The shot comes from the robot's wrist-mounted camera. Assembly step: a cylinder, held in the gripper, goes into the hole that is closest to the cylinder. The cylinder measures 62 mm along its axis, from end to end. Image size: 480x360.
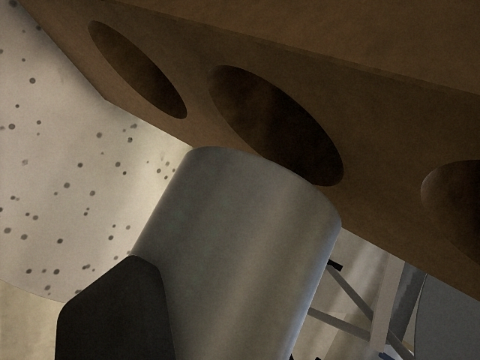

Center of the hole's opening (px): (271, 130)
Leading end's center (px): (261, 192)
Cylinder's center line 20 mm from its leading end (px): (228, 264)
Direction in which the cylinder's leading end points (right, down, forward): [0.41, -0.85, 0.34]
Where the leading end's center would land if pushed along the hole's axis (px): (296, 149)
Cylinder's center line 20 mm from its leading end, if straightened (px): (212, 255)
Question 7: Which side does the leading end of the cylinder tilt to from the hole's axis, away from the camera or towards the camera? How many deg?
Away, 6°
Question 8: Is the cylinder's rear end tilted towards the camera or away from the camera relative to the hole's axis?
Towards
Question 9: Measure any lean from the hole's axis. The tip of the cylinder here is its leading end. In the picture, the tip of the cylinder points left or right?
left
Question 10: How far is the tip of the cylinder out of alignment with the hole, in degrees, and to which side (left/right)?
13 degrees, left
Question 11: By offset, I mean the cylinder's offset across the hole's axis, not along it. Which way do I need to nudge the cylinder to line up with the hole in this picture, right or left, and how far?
Left, 8.1 mm
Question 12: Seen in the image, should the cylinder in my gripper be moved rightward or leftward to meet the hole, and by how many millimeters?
Leftward, 8.1 mm
